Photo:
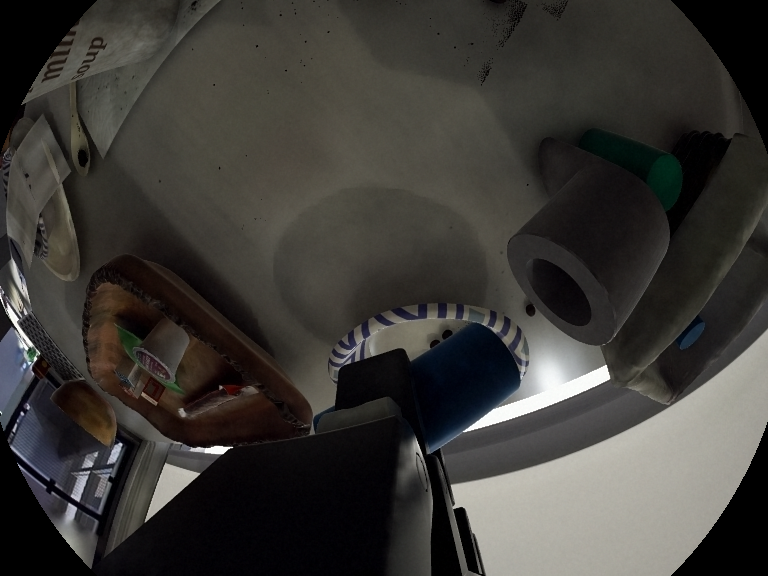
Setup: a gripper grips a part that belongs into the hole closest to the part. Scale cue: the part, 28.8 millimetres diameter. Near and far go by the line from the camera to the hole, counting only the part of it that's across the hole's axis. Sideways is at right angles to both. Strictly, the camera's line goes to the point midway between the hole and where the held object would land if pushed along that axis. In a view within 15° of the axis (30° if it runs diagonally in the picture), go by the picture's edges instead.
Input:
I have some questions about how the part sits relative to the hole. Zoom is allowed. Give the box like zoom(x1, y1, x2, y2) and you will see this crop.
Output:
zoom(410, 230, 690, 510)
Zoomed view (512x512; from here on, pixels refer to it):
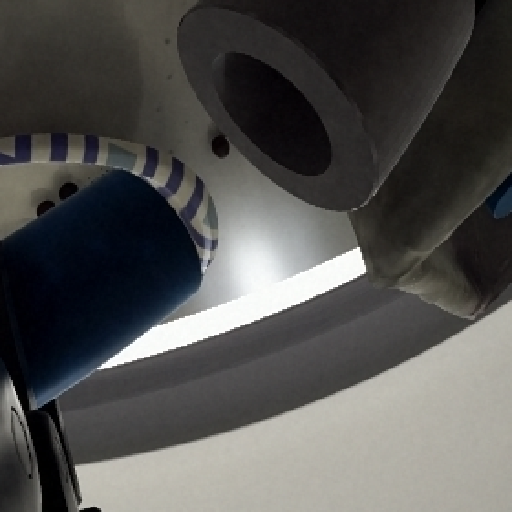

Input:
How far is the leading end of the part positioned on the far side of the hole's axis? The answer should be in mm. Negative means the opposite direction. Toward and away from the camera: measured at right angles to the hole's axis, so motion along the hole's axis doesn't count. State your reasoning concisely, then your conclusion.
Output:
Leading end at (150, 233), hole at (269, 116)
Gap along the axis ≈ 33.9 mm
Pushed straight in, it lands at (268, 114)
Its miss has a component of 0.7 px toward the camera
Scale that way ≈ 2.14 px/mm
Offset = 0.7 / 2.14 = 0.3 mm
Final answer: -0.3

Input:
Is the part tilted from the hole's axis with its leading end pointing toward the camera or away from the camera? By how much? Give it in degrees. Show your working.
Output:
If it were straight, the part would be seen about 82° from end-on
It's seen about 67° from end-on
Its tail end leans 82 - 67 = 15° toward the camera, so its leading end points away from the camera
Final answer: away, 15 degrees

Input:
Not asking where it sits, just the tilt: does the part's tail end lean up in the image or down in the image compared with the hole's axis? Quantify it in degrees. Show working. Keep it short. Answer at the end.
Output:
Leading end at (150, 233)
20 mm back along its center line: (64, 294)
If it were straight, that would be at (69, 303)
The difference has a component of 9.9 px up in the image
At about 5.38 px/mm, that's 9.9 / 5.38 = 1.8 mm
Its tail end leans asin(1.8 / 20) = 5° that way, so its leading end points down in the image
Final answer: up, 5 degrees

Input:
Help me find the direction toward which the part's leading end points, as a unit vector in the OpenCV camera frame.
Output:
[0.86, -0.47, 0.20]

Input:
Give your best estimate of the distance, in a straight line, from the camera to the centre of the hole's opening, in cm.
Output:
10.9 cm

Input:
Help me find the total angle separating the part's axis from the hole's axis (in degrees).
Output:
16 degrees
